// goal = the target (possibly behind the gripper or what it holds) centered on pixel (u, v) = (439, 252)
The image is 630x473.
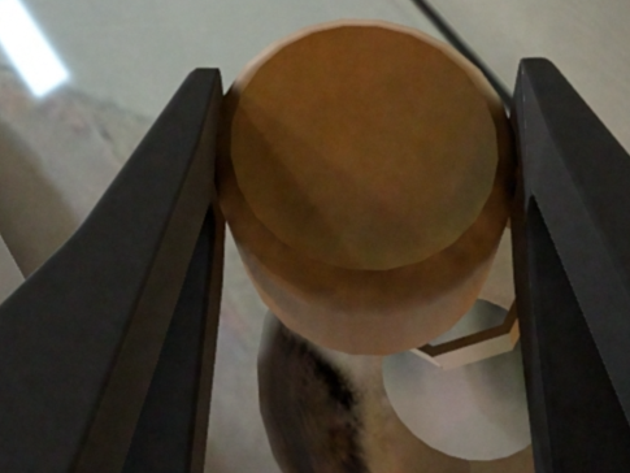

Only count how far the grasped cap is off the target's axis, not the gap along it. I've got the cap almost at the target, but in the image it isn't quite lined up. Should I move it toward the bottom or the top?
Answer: bottom

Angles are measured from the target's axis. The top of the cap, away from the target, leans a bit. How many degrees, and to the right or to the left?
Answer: 11.3° to the right

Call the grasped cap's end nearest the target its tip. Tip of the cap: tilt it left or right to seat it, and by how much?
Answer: Right by 11.3°

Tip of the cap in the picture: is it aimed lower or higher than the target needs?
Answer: lower

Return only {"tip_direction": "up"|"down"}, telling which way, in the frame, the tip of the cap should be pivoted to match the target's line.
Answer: {"tip_direction": "up"}

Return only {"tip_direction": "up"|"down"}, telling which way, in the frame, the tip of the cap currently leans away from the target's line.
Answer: {"tip_direction": "down"}

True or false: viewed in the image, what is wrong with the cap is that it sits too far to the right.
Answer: False
